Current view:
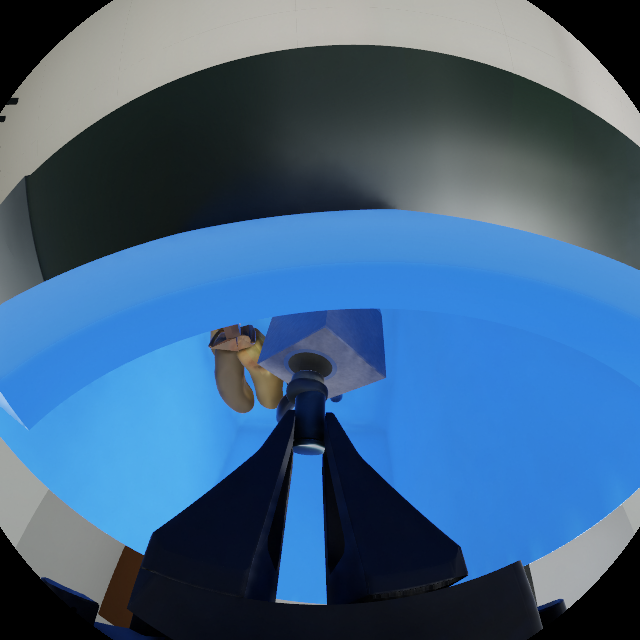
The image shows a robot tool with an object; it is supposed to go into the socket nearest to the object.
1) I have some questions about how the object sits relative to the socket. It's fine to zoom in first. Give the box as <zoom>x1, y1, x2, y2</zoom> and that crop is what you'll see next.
<zoom>250, 330, 390, 470</zoom>
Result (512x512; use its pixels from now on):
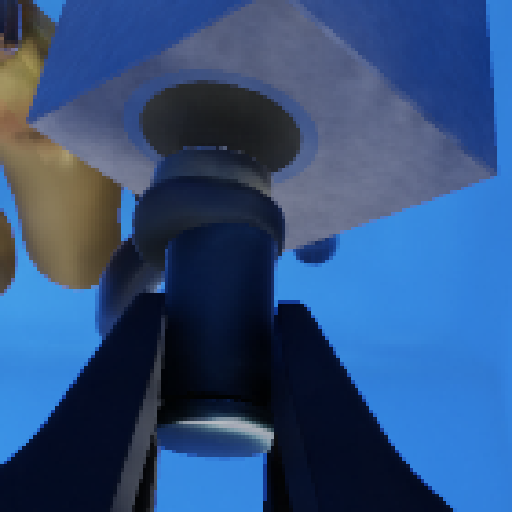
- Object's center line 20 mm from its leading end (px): [203, 318]
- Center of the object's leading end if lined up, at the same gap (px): [213, 173]
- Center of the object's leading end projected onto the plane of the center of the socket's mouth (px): [219, 132]
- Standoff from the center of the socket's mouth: 6 mm
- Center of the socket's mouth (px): [219, 134]
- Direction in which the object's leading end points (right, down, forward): [0.03, -0.71, 0.71]
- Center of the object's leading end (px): [212, 172]
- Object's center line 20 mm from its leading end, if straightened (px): [189, 316]
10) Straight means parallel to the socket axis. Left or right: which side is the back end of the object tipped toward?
Right
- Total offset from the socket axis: 0 mm
